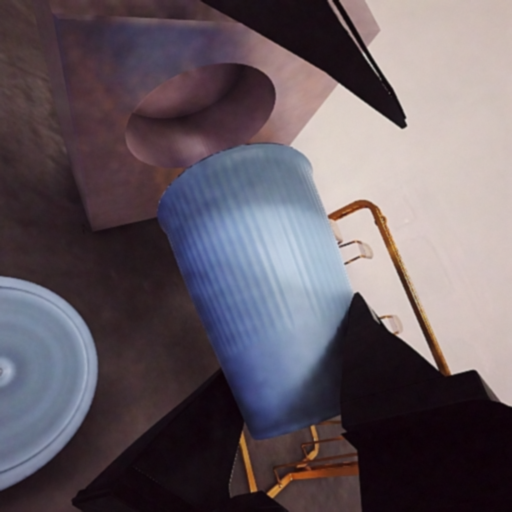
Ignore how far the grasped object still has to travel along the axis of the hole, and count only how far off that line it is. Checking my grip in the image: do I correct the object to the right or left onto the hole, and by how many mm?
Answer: Left, 0.9 mm
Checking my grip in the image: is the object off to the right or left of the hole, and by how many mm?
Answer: Right, 0.9 mm
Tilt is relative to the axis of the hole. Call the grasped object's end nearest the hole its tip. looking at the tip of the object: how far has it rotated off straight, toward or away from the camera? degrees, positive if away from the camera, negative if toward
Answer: +14°
